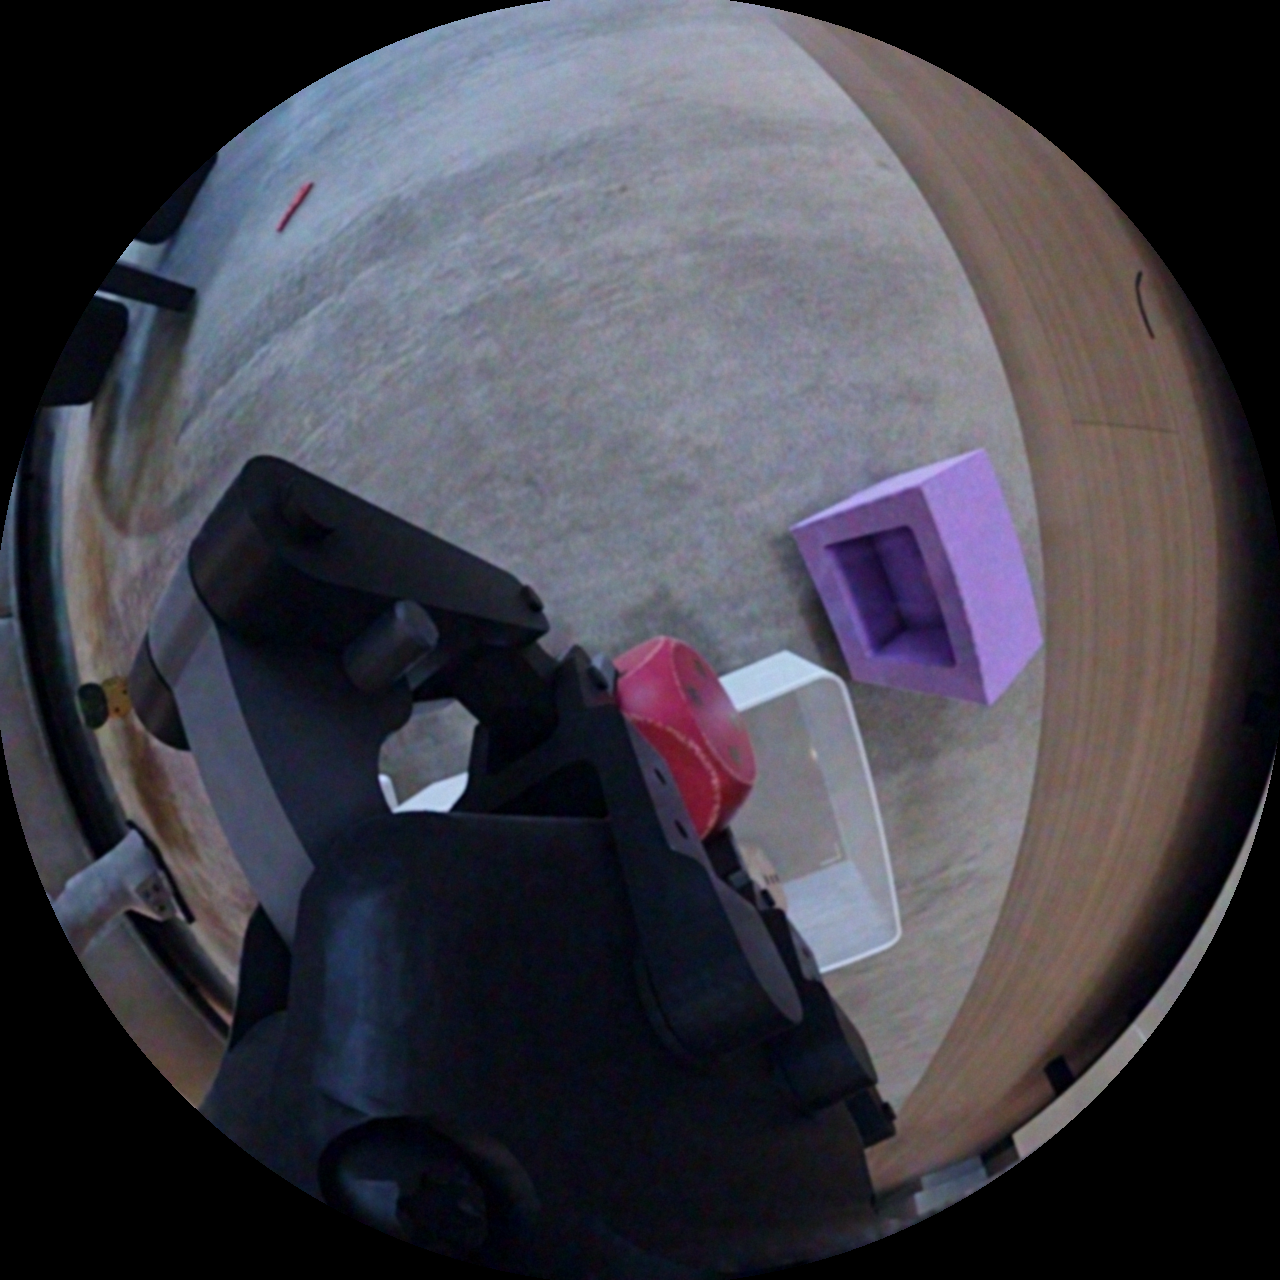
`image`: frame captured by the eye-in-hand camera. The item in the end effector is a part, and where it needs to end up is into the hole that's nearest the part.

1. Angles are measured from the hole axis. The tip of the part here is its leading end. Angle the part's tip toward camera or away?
away

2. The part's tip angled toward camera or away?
toward

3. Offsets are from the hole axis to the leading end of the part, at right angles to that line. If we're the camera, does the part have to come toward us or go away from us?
away from us

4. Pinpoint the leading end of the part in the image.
(718, 710)

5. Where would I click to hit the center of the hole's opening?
(886, 601)

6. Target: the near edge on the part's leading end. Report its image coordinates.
(693, 722)

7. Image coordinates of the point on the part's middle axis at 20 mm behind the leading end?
(660, 741)

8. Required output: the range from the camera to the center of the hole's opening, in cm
17.8 cm

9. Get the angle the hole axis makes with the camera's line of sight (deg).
51.4°

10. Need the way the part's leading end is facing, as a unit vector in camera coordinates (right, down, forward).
[0.80, -0.51, -0.32]

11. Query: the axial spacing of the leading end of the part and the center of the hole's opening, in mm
83 mm

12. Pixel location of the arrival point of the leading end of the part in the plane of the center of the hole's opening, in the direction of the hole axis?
(908, 584)
